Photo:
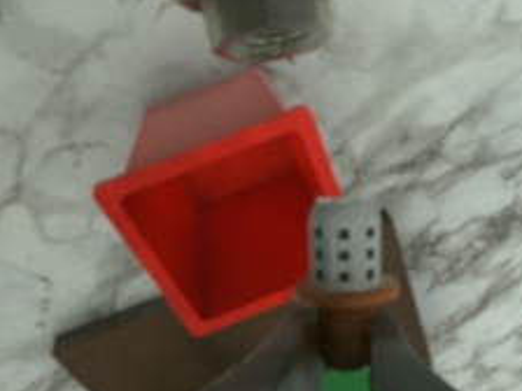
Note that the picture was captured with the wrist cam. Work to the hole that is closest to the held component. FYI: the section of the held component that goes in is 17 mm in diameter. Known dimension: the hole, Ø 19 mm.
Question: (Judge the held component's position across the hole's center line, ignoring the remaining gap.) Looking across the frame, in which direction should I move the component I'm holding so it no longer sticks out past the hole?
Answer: To the left.
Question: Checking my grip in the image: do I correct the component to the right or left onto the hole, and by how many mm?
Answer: Left, 9 mm
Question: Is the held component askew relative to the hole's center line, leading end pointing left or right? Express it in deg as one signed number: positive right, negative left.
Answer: 10
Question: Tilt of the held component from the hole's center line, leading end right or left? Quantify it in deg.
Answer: Right, 10°
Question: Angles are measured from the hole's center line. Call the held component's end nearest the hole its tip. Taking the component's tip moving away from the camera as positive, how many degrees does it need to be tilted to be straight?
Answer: 6°
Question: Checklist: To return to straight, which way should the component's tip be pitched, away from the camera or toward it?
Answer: The tip should be pitched 6° away from the camera.
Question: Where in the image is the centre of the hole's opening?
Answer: (274, 47)
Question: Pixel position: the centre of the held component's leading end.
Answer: (345, 200)
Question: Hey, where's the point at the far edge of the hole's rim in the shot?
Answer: (277, 57)
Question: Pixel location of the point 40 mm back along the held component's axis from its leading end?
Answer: (346, 356)
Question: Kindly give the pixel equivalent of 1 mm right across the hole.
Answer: 4.5
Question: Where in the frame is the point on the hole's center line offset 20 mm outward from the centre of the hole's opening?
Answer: (291, 137)
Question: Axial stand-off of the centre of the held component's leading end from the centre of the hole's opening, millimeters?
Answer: 36 mm
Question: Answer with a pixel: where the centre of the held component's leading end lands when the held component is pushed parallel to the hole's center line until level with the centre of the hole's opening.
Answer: (316, 46)
